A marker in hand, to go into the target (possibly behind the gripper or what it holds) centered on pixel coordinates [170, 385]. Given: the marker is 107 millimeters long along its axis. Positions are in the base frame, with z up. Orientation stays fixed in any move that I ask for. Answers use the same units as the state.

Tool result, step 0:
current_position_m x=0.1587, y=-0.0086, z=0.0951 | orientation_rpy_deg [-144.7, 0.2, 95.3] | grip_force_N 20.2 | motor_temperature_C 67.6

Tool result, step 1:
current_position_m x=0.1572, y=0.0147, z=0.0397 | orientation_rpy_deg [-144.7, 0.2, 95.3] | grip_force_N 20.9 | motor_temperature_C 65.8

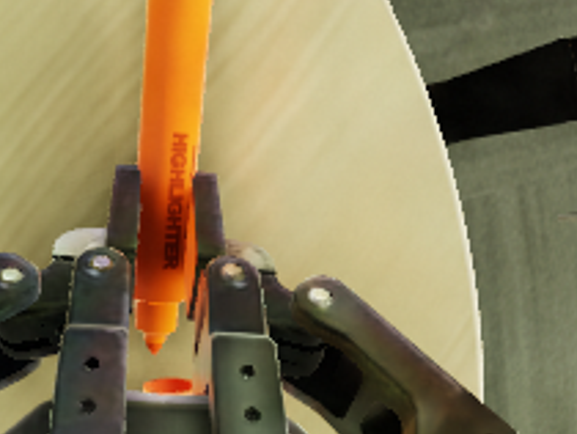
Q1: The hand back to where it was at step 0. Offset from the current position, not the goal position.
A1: x=0.0015, y=-0.0233, z=0.0554
